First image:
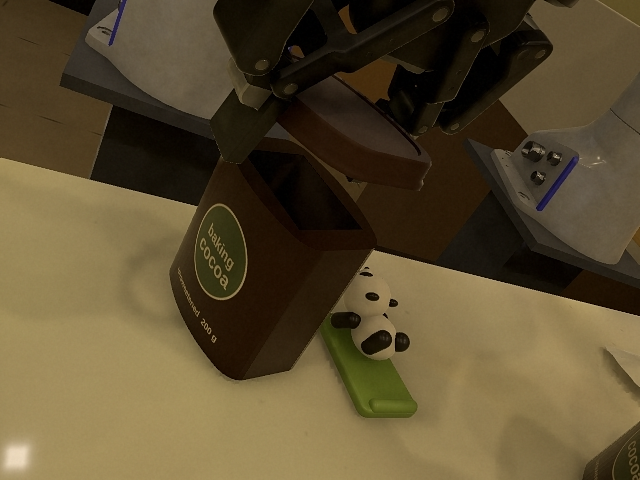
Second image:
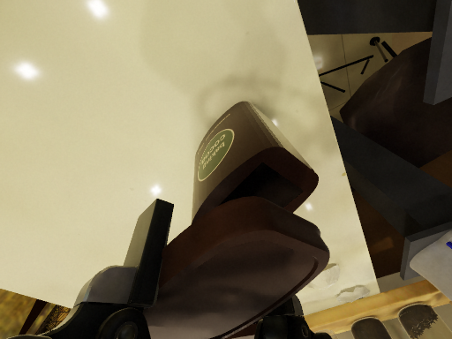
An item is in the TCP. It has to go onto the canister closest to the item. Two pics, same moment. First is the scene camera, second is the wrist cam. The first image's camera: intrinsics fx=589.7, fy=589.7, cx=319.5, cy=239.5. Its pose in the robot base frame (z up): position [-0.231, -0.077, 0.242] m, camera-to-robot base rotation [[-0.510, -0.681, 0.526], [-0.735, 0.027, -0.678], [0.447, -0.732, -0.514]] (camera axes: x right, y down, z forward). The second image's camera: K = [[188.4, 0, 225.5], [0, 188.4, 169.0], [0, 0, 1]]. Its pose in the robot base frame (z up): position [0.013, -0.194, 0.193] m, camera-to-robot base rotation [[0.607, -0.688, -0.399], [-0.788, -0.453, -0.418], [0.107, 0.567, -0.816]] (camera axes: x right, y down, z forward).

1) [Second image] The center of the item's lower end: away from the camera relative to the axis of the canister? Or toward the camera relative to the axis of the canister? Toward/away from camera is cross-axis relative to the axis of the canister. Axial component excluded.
Toward
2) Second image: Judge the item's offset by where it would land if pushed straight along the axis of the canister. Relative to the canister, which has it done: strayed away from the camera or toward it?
toward
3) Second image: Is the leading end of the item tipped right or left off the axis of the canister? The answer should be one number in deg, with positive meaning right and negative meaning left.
-6.0
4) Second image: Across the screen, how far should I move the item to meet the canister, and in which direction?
26 mm to the right
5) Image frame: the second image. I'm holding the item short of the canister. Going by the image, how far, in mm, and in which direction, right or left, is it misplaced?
26 mm, left
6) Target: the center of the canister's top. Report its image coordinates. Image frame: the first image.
(301, 188)
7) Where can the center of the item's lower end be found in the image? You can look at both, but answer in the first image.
(322, 122)
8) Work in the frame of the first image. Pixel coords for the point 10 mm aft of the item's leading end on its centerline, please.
(333, 102)
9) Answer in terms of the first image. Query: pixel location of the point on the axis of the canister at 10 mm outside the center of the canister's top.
(309, 173)
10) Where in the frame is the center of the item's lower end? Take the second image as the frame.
(218, 276)
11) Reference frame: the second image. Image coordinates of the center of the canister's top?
(251, 206)
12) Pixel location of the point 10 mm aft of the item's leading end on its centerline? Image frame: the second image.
(222, 299)
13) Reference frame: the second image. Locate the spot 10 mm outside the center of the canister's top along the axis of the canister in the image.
(255, 217)
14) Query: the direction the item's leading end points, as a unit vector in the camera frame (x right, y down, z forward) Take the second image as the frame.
[-0.21, -0.56, 0.80]
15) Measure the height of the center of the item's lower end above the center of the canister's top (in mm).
47 mm
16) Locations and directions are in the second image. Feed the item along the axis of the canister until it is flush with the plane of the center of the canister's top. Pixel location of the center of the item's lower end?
(213, 205)
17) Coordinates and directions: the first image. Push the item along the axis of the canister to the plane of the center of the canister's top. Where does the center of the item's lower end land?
(277, 205)
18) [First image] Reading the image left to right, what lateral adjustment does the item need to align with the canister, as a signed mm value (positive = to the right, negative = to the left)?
+7 mm
